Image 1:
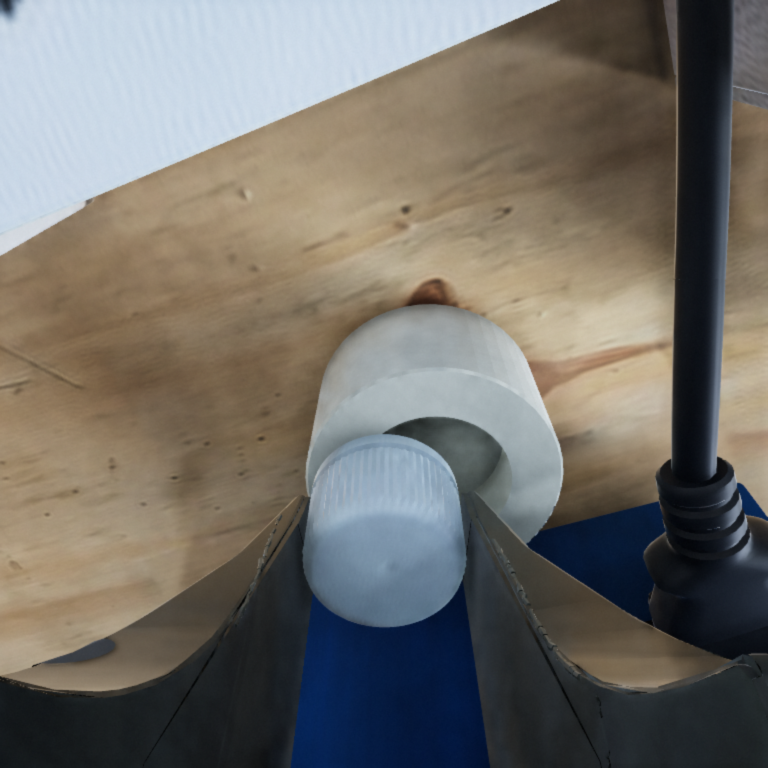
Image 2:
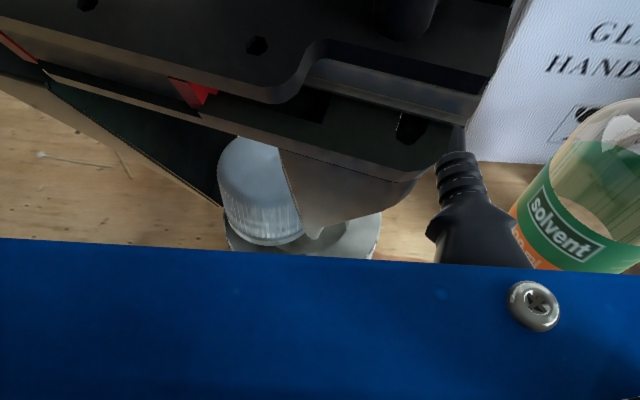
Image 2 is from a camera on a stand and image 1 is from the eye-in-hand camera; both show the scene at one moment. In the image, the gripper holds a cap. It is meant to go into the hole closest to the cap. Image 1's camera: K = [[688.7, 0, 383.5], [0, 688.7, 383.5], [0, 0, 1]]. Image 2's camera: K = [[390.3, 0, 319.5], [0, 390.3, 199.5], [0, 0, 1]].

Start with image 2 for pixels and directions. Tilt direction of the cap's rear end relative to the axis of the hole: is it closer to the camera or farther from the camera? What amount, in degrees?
Farther, 1°

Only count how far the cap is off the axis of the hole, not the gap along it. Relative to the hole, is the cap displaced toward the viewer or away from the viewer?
Away from the viewer

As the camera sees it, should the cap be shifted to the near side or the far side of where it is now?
the near side

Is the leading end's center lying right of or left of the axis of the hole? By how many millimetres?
Left, 11 mm

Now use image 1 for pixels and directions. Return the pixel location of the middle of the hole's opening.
(433, 483)

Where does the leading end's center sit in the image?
(384, 496)

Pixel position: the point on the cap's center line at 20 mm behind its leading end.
(384, 558)

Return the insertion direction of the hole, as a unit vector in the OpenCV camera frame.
[0.01, -0.47, 0.88]

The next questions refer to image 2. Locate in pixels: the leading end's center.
(271, 205)

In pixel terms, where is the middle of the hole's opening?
(303, 210)

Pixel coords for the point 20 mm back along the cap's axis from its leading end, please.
(268, 170)

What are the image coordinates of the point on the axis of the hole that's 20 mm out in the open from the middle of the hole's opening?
(303, 176)

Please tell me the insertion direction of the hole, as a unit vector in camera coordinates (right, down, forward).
[-0.04, 0.56, 0.83]

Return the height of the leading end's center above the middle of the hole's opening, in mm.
1 mm

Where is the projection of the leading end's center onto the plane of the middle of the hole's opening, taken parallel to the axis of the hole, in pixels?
(272, 207)

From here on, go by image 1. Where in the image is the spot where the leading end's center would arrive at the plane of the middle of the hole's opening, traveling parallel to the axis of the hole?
(384, 494)
